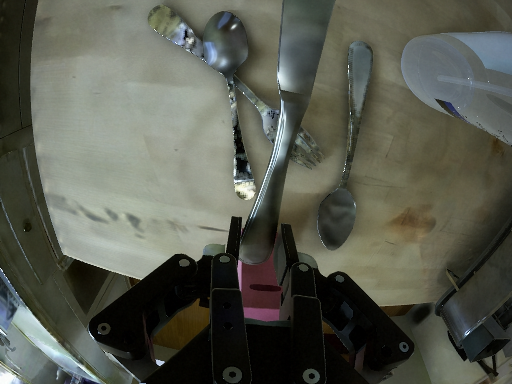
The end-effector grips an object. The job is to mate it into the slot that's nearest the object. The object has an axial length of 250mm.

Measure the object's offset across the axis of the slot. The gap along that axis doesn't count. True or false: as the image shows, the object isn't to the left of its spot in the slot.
False
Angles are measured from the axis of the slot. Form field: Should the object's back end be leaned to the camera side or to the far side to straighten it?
The back end should be leaned 11° to the far side.
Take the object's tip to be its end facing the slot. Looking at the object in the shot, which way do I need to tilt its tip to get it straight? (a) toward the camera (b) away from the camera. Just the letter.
a
